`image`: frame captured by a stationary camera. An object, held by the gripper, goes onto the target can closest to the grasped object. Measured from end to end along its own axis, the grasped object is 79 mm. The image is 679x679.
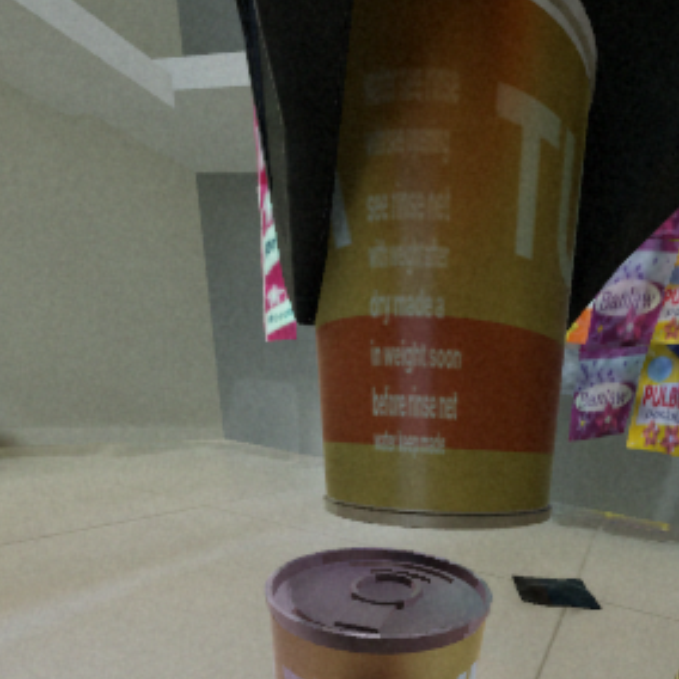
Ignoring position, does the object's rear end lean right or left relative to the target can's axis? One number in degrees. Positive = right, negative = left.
-3.7
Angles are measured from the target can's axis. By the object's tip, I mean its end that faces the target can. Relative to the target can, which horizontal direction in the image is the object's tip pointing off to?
Right
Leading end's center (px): (440, 510)
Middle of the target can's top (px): (384, 582)
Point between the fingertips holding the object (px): (416, 309)
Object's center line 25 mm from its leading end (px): (442, 397)
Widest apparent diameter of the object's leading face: 227 px
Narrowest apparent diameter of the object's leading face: 33 px
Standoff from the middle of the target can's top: 17.9 mm
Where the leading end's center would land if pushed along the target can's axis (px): (433, 578)
